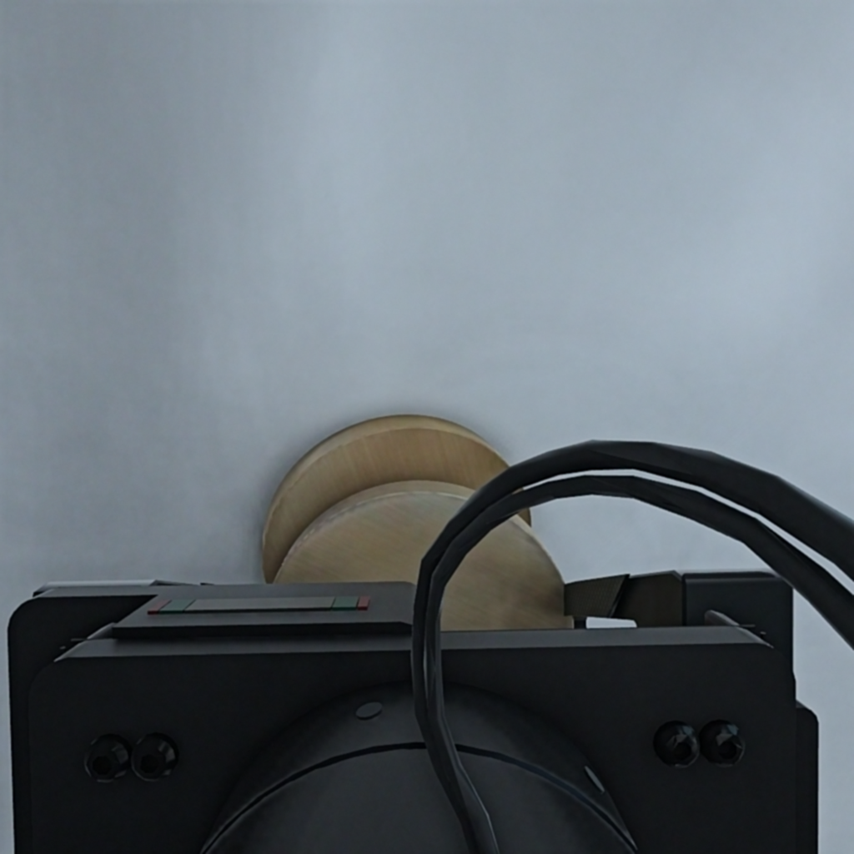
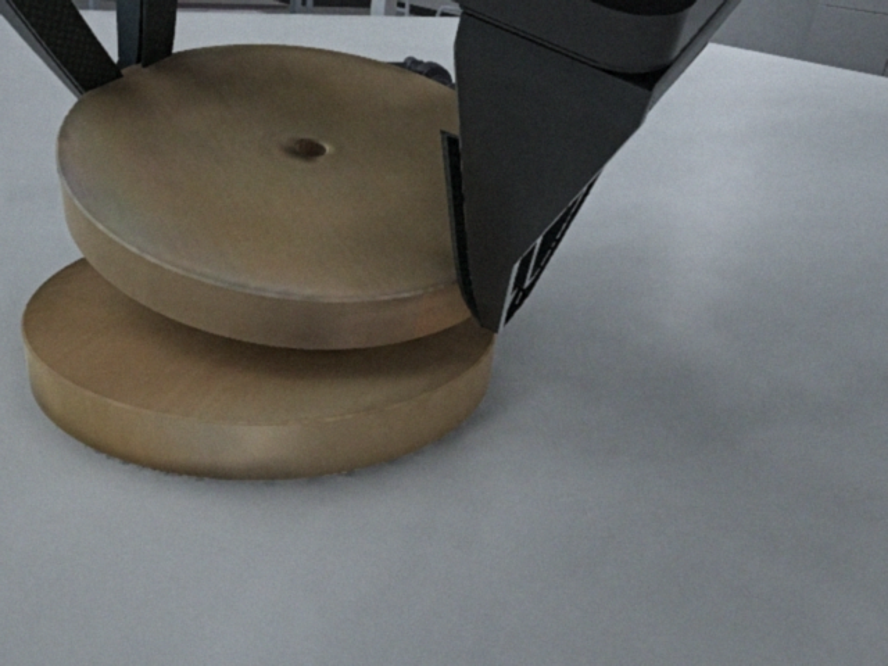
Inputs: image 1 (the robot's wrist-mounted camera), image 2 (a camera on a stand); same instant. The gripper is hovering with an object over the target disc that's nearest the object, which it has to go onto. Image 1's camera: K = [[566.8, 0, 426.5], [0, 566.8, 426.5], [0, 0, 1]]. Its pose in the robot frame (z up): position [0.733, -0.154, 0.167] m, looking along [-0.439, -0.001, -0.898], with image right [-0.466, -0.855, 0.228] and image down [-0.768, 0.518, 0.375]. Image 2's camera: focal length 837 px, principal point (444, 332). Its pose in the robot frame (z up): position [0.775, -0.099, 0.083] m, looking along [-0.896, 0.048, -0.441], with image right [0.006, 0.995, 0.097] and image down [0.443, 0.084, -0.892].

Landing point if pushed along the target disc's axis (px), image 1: (406, 582)
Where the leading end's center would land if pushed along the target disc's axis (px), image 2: (305, 280)
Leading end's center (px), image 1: (418, 620)
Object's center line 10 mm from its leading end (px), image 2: (311, 152)
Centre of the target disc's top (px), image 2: (272, 299)
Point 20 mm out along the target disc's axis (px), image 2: (273, 203)
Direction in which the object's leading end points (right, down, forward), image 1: [-0.02, -0.20, 0.98]
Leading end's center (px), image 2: (307, 195)
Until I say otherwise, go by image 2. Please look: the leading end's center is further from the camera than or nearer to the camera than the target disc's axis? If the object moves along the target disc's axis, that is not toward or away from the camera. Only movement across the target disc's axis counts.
Further
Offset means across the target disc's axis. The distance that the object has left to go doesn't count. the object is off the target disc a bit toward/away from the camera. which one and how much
away, 10 mm
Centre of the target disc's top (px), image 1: (404, 554)
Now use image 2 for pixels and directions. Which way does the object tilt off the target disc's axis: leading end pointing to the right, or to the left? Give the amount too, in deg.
Left, 2°
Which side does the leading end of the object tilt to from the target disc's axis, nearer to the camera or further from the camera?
Further
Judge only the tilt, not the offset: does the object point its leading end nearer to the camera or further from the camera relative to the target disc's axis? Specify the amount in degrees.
Further, 16°
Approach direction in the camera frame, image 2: [-0.10, 0.89, 0.44]
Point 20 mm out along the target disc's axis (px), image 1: (417, 592)
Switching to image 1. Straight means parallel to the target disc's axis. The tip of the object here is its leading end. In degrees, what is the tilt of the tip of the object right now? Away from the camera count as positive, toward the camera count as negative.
+14°
